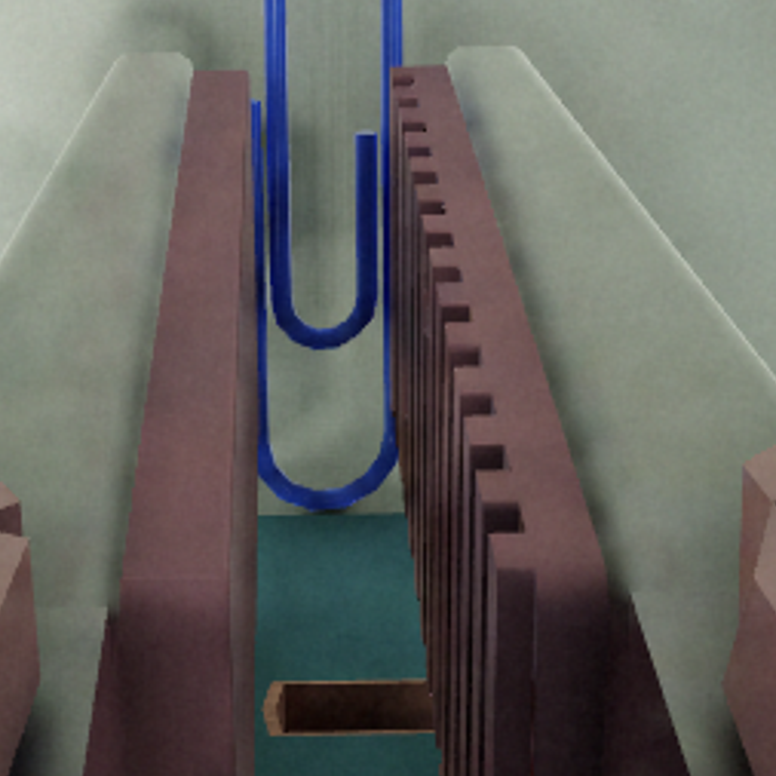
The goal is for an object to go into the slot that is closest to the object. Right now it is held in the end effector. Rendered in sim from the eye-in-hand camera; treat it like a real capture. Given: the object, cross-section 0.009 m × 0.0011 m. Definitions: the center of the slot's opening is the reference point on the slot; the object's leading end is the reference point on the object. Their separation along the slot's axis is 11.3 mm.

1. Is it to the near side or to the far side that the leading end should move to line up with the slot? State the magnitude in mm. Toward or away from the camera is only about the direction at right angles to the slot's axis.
near side, 3 mm

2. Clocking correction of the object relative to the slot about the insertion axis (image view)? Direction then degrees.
CW 12 deg
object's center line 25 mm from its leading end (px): (320, 70)
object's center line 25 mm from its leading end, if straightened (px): (320, 75)
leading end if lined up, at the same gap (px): (390, 527)
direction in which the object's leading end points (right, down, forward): [0.02, 0.96, 0.28]
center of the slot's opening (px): (391, 706)
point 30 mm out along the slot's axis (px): (387, 203)

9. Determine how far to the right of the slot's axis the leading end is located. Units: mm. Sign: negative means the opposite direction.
-3
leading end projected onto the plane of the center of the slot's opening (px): (332, 684)

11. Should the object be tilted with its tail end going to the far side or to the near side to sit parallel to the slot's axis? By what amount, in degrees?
near side, 3°

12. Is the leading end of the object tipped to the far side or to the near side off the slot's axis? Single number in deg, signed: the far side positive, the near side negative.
-3
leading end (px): (328, 509)
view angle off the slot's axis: 60°

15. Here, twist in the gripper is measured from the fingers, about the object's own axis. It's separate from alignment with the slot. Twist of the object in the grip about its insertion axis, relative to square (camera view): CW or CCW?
CCW

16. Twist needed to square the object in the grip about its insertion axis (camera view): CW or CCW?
CW
